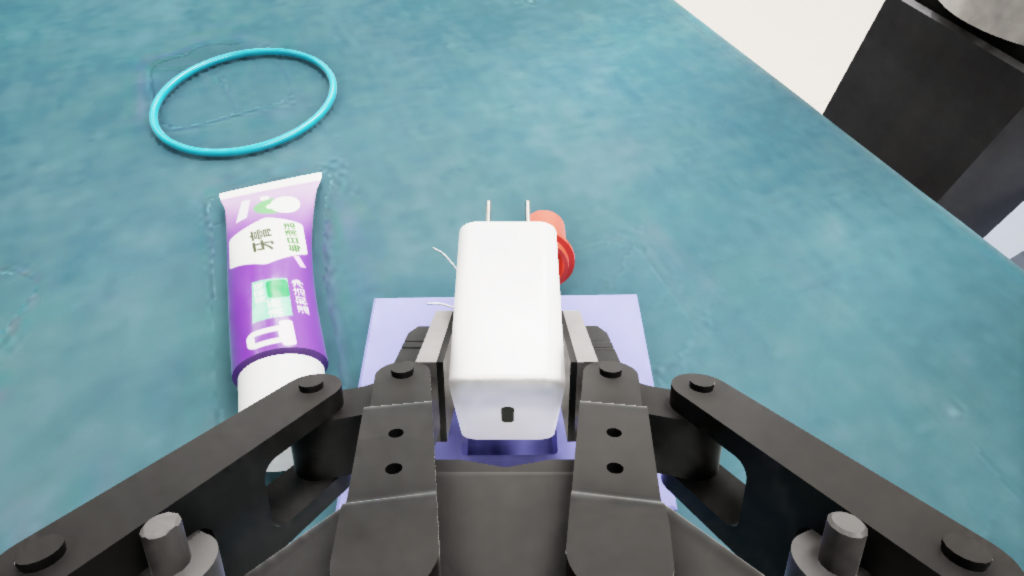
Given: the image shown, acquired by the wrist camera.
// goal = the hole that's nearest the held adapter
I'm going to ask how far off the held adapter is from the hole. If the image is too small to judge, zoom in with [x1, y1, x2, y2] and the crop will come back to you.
[370, 260, 670, 560]
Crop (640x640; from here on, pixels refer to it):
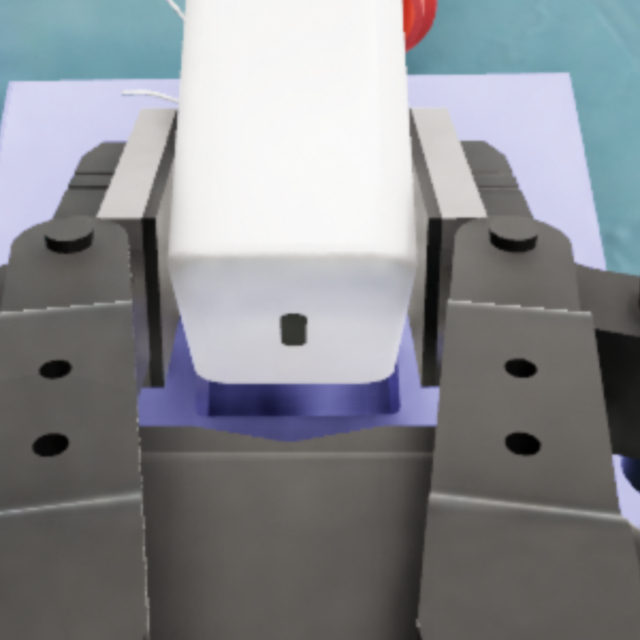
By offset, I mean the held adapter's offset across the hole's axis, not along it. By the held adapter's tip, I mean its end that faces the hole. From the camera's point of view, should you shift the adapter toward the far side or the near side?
The near side
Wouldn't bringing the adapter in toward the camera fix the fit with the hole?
Yes
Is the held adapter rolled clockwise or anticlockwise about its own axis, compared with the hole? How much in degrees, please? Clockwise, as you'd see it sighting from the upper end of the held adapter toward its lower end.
Clockwise, 0.6 degrees
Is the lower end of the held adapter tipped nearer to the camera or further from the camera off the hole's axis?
Further
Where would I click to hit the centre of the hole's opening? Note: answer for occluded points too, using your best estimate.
(296, 258)
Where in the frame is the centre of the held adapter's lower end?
(295, 231)
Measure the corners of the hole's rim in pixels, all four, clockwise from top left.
(208, 126), (382, 123), (401, 414), (194, 417)
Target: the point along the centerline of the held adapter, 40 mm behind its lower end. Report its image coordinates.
(293, 106)
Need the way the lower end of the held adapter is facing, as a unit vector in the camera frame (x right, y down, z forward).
[0.00, 0.55, 0.84]
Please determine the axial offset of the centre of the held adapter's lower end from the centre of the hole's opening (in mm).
4 mm
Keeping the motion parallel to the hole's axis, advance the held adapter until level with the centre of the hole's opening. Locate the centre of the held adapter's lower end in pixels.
(295, 243)
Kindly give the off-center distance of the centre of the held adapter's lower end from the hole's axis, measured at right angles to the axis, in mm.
3 mm
